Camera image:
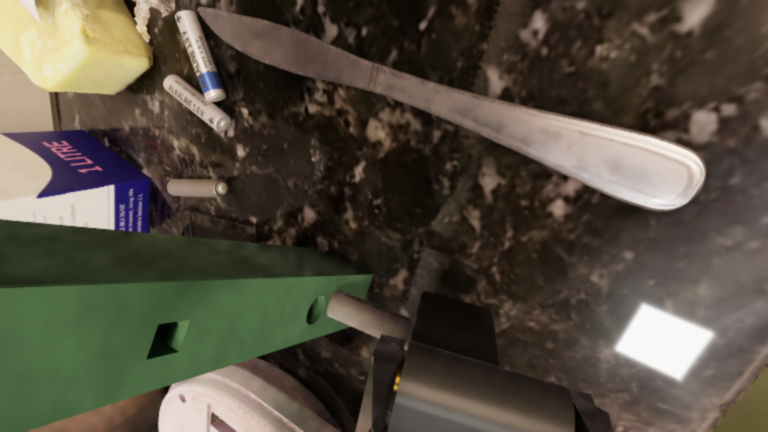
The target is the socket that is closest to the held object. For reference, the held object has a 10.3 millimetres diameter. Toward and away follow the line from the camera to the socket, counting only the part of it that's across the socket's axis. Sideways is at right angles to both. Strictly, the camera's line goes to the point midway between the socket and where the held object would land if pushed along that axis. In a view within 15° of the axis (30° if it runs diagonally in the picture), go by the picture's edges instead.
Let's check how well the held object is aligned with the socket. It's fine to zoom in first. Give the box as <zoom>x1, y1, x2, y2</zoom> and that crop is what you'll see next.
<zoom>260, 220, 420, 380</zoom>
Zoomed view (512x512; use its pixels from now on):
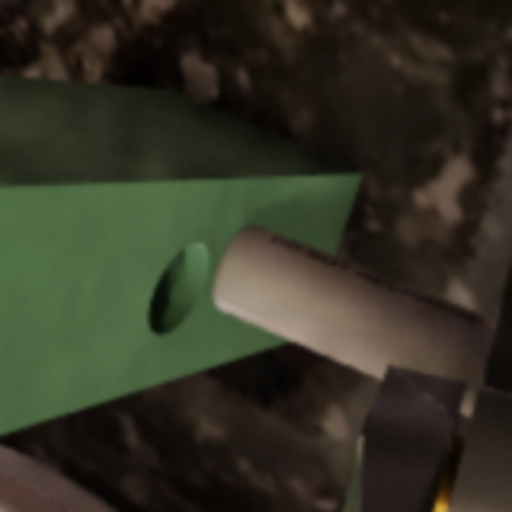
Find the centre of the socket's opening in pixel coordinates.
(179, 288)
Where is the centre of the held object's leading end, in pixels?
(233, 265)
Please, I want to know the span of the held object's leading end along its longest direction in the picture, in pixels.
91 px
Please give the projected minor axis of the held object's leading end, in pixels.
35 px
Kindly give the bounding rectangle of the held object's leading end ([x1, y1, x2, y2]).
[208, 222, 257, 308]
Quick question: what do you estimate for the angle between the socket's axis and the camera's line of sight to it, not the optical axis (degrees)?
63.1 degrees
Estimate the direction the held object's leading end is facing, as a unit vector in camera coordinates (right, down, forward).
[-0.90, -0.27, 0.35]
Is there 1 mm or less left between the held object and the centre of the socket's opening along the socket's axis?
No
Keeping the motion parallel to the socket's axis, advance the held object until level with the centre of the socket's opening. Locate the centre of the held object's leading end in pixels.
(198, 248)
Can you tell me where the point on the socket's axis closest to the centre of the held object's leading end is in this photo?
(214, 306)
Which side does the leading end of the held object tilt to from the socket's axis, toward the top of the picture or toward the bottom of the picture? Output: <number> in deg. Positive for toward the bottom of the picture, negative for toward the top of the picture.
3.0
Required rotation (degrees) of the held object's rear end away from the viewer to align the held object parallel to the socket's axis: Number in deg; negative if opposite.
-1.5
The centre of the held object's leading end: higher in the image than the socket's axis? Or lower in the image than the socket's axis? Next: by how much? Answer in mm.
Higher, 5 mm
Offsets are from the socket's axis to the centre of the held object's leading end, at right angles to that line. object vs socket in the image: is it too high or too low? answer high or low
high
